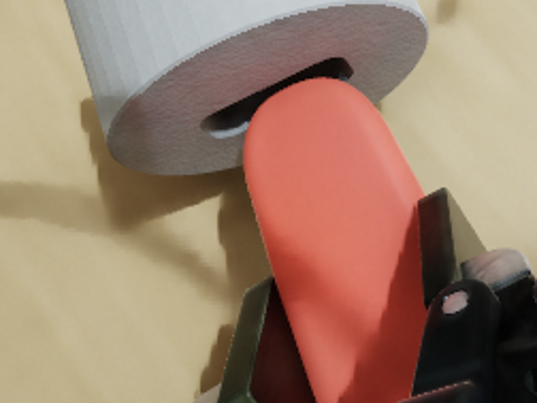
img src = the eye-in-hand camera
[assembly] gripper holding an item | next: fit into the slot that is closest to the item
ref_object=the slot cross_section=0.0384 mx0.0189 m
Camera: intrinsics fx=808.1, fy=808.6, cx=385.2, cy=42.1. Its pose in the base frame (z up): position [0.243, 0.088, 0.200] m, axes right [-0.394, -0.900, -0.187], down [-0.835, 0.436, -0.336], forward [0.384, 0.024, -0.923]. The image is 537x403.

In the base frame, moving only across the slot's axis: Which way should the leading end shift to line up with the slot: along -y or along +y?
+y

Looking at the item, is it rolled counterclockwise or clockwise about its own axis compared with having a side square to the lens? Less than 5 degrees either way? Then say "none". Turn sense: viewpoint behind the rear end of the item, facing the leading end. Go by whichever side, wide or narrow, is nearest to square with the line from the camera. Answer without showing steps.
Counterclockwise

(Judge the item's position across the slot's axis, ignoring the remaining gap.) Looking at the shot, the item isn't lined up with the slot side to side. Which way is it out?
Right

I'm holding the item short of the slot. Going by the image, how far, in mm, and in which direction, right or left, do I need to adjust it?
4.0 mm, left

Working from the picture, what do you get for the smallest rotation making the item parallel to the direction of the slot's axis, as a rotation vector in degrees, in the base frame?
[0, 0, 0]

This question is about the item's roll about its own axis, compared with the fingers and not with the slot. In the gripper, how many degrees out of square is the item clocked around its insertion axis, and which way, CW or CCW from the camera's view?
7.9° CW

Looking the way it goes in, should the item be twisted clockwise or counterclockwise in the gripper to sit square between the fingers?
It should be twisted counterclockwise in the gripper.

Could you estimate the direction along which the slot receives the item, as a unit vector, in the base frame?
[1.00, 0.00, 0.00]

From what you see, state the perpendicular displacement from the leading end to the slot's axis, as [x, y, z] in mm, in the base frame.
[0.0, 3.9, 0.7]
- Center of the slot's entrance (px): (278, 98)
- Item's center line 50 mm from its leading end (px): (375, 289)
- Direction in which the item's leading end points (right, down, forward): [-0.40, -0.84, 0.38]

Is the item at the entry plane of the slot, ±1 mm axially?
Yes
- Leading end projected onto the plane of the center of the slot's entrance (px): (293, 92)
